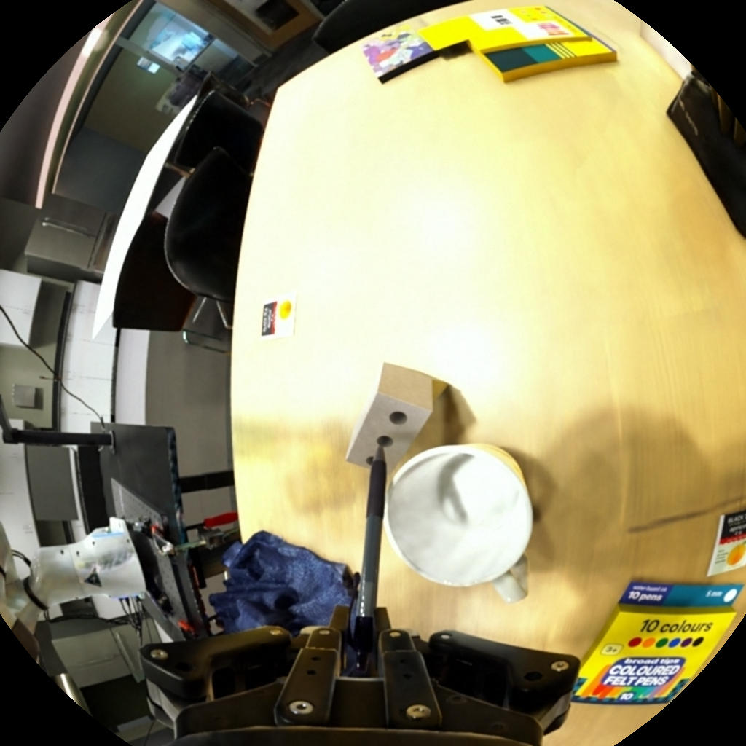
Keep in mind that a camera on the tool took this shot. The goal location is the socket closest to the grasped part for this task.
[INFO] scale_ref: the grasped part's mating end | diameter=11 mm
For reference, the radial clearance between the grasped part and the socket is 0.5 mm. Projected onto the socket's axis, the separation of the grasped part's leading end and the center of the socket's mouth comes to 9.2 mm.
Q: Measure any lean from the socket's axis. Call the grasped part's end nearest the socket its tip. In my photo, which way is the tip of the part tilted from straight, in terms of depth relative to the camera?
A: Toward the camera
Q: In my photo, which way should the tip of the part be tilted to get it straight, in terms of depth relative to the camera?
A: Away from the camera
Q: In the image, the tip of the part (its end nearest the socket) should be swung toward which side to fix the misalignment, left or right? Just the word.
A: right
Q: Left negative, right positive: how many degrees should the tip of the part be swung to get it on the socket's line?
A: 4°
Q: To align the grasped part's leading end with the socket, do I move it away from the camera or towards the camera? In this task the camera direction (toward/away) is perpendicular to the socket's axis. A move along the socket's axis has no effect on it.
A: away
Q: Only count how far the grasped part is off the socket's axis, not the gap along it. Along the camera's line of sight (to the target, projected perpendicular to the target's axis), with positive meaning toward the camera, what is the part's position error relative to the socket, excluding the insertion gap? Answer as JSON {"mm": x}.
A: {"mm": 4.1}
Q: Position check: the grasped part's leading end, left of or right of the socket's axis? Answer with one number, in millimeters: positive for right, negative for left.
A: -2.5
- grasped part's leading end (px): x=380, y=446
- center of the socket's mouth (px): x=385, y=441
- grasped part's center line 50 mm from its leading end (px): x=374, y=514
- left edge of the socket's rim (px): x=376, y=440
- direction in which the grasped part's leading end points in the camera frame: [0.08, -0.65, 0.75]
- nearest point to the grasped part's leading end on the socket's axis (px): x=383, y=451
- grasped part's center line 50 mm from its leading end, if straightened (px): x=370, y=509
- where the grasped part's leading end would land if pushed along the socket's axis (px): x=382, y=437
